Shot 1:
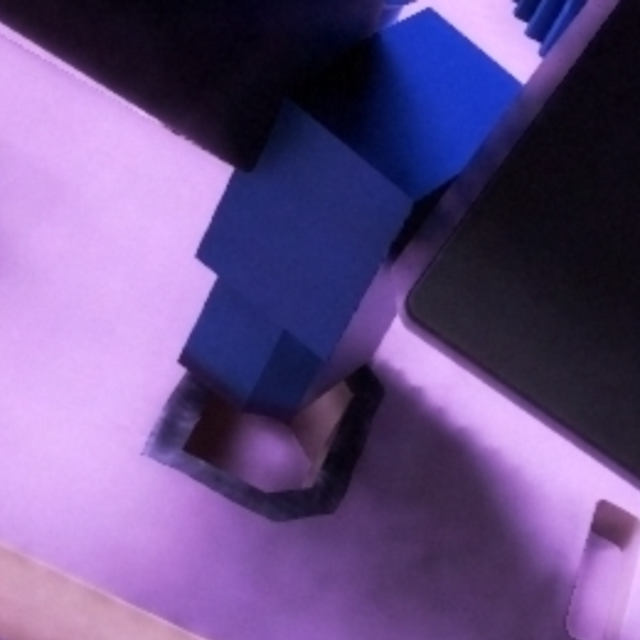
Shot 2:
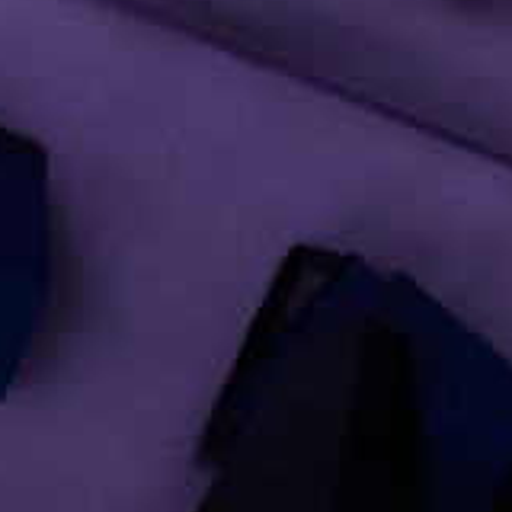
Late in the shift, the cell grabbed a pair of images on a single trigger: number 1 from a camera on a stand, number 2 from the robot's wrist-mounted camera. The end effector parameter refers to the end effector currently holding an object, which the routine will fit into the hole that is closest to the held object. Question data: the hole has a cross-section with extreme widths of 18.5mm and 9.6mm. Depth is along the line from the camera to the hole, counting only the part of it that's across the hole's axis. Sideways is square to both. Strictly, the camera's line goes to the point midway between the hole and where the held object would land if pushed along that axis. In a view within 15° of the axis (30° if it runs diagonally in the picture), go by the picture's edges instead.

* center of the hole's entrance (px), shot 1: (278, 406)
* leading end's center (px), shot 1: (288, 352)
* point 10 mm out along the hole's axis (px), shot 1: (328, 317)
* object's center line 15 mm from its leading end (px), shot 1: (364, 209)
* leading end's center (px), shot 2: (320, 350)
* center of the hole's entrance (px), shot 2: (306, 373)
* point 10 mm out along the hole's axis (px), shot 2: (347, 420)
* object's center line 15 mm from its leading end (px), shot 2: (385, 420)
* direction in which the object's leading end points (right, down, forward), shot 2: [-0.34, -0.28, 0.90]
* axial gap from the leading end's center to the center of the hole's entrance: 3 mm
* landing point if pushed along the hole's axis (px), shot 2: (309, 339)
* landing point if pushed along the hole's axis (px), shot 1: (276, 375)
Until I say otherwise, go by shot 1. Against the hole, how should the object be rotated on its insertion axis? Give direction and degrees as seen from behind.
Anticlockwise 17°
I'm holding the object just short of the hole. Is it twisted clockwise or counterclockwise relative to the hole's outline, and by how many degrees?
Clockwise, 17 degrees.
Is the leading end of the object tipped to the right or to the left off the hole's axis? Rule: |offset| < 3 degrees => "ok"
ok
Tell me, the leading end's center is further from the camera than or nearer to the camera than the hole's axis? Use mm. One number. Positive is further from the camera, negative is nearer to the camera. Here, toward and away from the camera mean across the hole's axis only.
3
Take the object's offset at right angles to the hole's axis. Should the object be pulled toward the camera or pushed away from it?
pulled
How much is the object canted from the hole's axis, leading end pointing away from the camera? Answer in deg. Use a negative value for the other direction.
0
